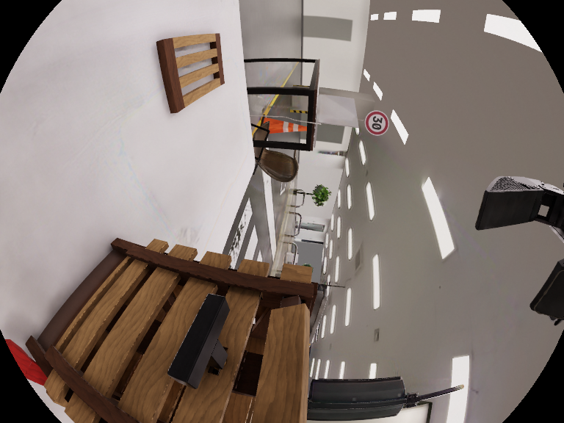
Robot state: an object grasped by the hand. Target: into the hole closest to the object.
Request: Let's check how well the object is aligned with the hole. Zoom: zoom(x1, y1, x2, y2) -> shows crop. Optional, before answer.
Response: zoom(220, 270, 330, 380)
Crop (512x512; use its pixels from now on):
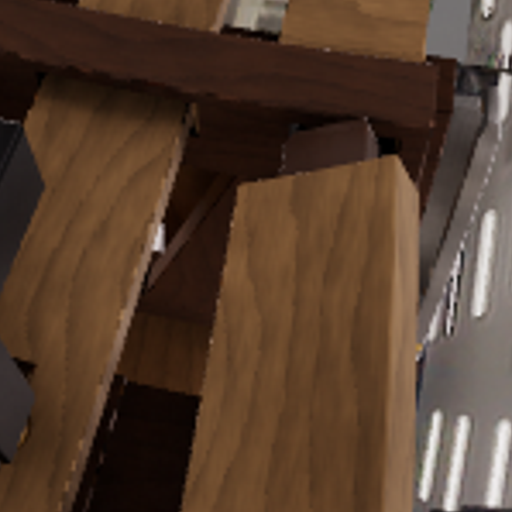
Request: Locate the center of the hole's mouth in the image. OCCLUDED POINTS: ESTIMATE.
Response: x=344, y=145
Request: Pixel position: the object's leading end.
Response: x=332, y=131
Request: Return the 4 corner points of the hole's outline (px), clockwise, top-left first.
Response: x=294, y=126, x=397, y=141, x=392, y=163, x=292, y=148
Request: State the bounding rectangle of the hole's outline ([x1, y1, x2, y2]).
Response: [292, 126, 397, 163]
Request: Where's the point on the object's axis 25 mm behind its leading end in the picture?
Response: x=319, y=281
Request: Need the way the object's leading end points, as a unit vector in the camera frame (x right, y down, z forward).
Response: [0.10, -0.43, 0.90]
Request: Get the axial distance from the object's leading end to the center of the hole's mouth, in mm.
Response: 1 mm
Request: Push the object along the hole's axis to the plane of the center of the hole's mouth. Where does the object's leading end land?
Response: x=333, y=125
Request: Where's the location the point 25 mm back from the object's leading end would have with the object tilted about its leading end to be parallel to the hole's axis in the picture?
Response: x=303, y=288
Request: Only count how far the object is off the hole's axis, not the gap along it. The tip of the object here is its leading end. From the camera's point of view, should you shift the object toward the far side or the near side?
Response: The far side
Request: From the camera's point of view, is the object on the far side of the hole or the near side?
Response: The near side
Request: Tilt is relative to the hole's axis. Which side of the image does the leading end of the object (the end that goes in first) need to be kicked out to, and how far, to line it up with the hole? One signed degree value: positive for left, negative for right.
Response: -4°
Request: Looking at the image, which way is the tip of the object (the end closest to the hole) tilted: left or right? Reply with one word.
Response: left
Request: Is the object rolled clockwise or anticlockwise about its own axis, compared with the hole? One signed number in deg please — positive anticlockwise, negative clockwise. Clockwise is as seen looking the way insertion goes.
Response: 26
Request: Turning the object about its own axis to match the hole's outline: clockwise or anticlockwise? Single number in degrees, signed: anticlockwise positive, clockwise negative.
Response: -26
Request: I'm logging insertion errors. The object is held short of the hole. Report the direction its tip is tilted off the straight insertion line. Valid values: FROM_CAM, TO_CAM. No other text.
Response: FROM_CAM
